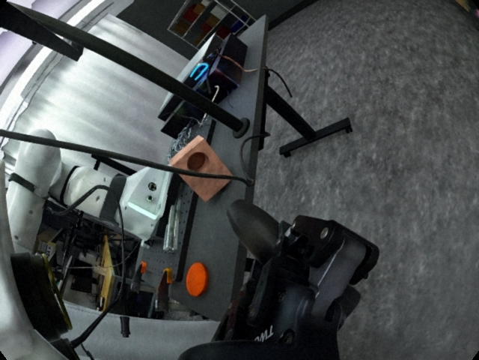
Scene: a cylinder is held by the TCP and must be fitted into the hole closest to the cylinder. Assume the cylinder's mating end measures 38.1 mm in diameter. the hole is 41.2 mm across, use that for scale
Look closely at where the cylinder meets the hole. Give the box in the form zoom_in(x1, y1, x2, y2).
zoom_in(160, 120, 300, 260)
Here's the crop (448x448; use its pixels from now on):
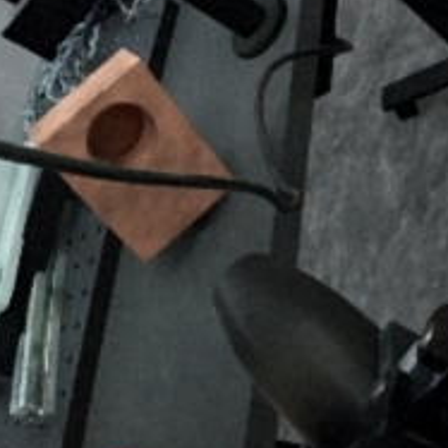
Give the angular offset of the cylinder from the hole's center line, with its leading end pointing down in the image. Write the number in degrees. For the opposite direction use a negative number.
-15
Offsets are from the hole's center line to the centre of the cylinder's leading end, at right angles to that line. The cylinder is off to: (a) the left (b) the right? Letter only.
a
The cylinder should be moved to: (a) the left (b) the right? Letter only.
b
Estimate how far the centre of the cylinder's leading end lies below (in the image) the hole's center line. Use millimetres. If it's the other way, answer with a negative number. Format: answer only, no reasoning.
2
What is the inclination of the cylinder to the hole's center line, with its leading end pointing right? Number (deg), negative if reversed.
-13
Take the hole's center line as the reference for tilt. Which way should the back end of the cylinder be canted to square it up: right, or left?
It should be canted left.
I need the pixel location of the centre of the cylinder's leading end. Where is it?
(239, 280)
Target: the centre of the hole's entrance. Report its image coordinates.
(122, 138)
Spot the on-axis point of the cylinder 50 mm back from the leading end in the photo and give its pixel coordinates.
(340, 382)
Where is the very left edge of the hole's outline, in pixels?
(85, 144)
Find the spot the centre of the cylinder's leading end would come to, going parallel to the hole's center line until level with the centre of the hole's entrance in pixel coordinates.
(118, 142)
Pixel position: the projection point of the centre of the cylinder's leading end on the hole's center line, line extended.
(246, 274)
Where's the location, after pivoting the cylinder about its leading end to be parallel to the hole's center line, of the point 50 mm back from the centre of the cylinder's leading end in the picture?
(315, 363)
